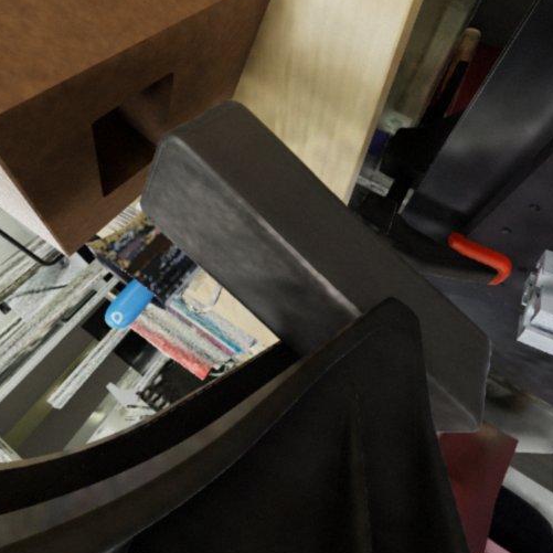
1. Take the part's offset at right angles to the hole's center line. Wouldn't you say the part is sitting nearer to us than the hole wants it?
Yes

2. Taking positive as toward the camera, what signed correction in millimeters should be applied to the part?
-4 mm

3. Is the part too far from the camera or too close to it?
Too close to the camera, by 4 mm.

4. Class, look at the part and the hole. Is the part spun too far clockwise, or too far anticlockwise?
clockwise

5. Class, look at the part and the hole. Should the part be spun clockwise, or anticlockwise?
anticlockwise

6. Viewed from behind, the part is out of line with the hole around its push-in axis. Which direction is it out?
Clockwise

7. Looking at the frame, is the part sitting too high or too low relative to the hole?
Too high

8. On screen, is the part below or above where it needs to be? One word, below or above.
above

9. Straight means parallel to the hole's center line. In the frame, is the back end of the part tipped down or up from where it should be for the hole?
down

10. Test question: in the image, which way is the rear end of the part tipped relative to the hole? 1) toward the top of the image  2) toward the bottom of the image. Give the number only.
2

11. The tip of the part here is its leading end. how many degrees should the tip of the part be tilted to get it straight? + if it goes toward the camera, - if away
+3°

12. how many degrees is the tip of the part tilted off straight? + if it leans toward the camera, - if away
-3°
